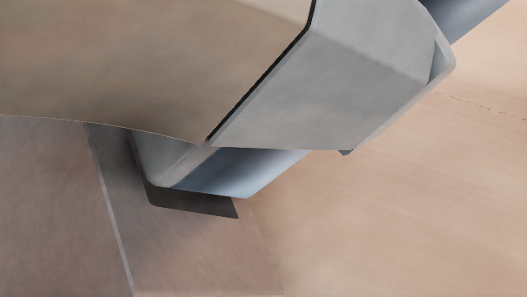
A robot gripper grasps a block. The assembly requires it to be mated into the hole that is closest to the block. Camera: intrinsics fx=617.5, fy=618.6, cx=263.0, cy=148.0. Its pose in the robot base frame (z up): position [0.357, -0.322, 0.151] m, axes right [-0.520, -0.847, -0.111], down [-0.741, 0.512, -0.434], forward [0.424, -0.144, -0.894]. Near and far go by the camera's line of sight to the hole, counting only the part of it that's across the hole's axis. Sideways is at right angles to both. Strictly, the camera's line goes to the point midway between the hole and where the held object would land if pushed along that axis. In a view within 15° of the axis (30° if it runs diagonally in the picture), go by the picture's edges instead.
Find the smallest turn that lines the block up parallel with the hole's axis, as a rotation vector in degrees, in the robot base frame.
[5, -1, 0]

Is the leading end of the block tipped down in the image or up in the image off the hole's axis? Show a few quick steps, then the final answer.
Leading end at (169, 113)
10 mm back along its center line: (192, 91)
If it were straight, that would be at (195, 92)
The difference has a component of 2.0 px up in the image
At about 3.86 px/mm, that's 2.0 / 3.86 = 0.5 mm
Its rear end leans asin(0.5 / 10) = 3° that way, so its leading end points down in the image
Answer: Down

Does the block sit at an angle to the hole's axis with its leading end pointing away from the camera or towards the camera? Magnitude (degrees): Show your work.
If it were straight, the block would be seen about 62° from end-on
It's seen about 58° from end-on
Its rear end leans 62 - 58 = 4° towards the camera, so its leading end points away from the camera
Answer: Away, 4°

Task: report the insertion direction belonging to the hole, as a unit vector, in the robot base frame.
[0.16, 0.85, -0.51]

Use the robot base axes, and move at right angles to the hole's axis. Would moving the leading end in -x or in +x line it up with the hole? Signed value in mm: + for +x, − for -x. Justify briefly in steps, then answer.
Move down in the image ≈ 2.1 mm, along [-0.84, -0.15, -0.52]
Move away from the camera ≈ -0.9 mm, along [0.52, -0.51, -0.69]
x: 2.1 × -0.84 + -0.9 × 0.52 = -2.2 mm
Answer: -2.2

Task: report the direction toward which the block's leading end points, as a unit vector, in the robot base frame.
[0.15, 0.80, -0.58]
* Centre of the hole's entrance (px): (167, 125)
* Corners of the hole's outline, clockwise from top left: (93, 29), (179, 67), (239, 219), (150, 205)
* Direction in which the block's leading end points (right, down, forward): [-0.69, 0.55, 0.47]
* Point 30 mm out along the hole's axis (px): (249, 59)
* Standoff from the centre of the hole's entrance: 2.2 mm
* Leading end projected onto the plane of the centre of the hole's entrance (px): (163, 118)
